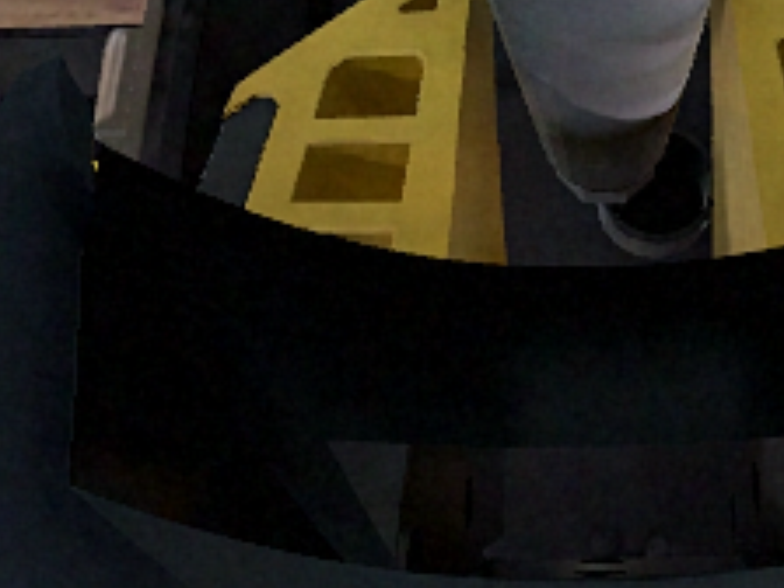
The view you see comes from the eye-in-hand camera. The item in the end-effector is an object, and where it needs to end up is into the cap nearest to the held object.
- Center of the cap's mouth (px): (657, 181)
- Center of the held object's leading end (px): (605, 156)
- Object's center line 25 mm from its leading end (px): (604, 118)
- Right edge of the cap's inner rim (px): (711, 183)
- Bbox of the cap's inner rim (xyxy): [604, 132, 710, 233]
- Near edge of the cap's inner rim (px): (655, 234)
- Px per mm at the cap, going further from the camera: 4.6
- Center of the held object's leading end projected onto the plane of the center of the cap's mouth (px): (606, 166)
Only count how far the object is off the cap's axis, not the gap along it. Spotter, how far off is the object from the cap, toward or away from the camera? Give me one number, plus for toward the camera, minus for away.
-3 mm
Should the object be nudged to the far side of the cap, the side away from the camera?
No
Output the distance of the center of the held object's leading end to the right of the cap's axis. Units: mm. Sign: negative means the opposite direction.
-11
